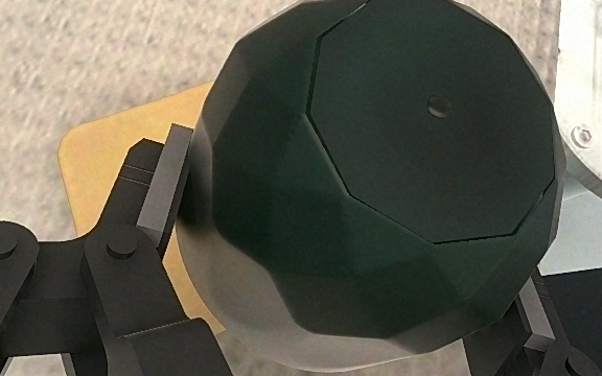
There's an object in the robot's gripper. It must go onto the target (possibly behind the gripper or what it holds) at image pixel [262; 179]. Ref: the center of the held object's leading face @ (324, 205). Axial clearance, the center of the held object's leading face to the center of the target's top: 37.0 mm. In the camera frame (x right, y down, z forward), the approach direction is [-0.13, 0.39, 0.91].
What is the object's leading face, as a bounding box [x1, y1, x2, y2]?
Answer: [174, 72, 459, 372]
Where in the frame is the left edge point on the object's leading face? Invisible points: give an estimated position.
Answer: (174, 196)
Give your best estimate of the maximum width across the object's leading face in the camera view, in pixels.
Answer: 306 px
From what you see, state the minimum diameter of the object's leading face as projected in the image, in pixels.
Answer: 279 px
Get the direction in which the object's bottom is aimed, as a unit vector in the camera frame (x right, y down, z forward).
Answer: [-0.26, 0.47, 0.84]
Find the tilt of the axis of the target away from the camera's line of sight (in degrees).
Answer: 12 degrees
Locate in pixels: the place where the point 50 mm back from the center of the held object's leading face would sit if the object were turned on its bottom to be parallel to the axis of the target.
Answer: (367, 162)
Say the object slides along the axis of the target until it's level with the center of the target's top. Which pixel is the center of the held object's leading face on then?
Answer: (305, 225)
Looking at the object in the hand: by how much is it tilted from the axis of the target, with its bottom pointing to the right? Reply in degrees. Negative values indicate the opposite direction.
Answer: -8
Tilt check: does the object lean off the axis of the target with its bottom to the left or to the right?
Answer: Left
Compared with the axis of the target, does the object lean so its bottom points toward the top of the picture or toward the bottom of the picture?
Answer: Down
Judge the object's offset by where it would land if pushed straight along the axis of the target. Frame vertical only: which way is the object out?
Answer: Toward the bottom
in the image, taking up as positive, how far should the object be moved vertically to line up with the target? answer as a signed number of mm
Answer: +13.6 mm
